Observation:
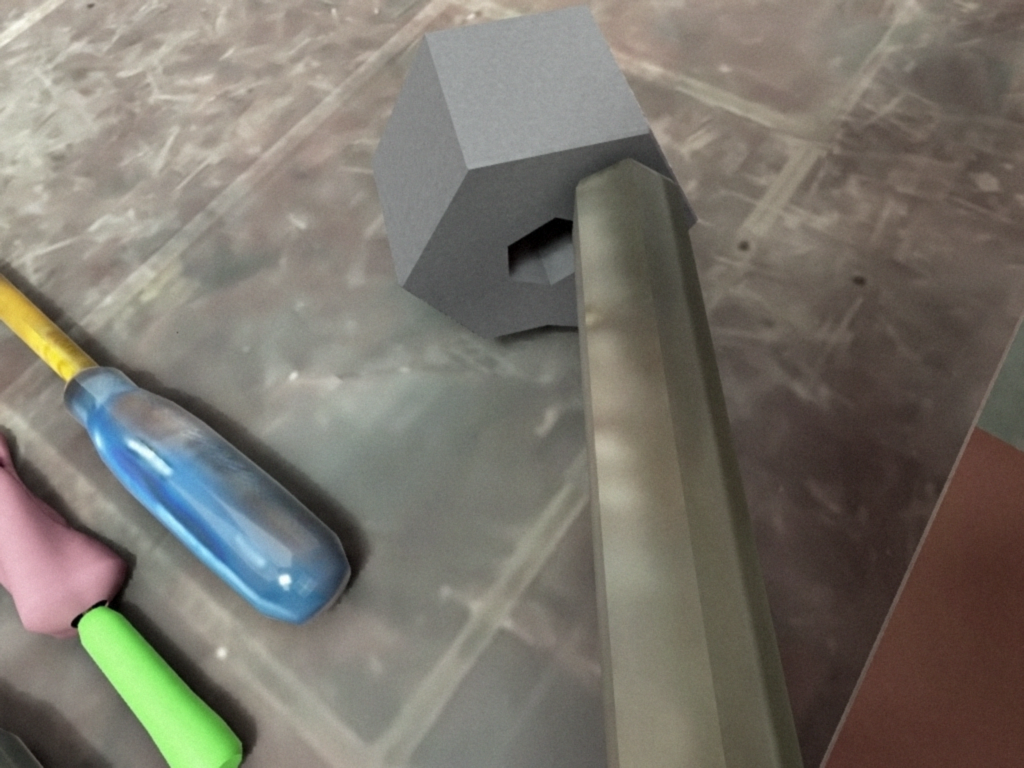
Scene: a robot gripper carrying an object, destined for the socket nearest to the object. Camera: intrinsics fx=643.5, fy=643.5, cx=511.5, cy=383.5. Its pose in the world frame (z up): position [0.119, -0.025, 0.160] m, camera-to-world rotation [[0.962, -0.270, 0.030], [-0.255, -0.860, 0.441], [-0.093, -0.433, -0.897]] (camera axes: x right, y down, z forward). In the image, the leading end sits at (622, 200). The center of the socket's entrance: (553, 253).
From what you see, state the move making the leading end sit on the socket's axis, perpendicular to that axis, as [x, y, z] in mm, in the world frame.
[-13.8, 0.0, -15.3]

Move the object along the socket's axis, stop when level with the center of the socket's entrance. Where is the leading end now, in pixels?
(616, 188)

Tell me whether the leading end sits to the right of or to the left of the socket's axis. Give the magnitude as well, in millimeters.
Right, 17.1 mm

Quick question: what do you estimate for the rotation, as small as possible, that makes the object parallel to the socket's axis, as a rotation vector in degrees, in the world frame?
[9, 0, 14]

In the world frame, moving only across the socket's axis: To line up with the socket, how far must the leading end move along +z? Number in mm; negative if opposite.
-15.3

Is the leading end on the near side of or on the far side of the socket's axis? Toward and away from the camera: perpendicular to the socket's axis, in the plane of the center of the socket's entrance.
Near side

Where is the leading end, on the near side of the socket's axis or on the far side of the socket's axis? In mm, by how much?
Near side, 11.4 mm

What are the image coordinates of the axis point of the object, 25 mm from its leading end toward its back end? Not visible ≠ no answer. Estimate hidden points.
(635, 294)

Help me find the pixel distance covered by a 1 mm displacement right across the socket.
4.6

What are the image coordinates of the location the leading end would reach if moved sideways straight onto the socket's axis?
(557, 265)

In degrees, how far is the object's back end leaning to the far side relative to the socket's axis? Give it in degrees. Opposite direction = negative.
-12.6

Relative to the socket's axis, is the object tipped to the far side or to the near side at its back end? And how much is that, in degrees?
Near side, 12.6°

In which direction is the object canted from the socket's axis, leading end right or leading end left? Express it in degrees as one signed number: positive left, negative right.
-11.4

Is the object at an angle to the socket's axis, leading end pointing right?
Yes

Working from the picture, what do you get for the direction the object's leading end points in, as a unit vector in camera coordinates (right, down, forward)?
[0.01, -0.82, 0.57]
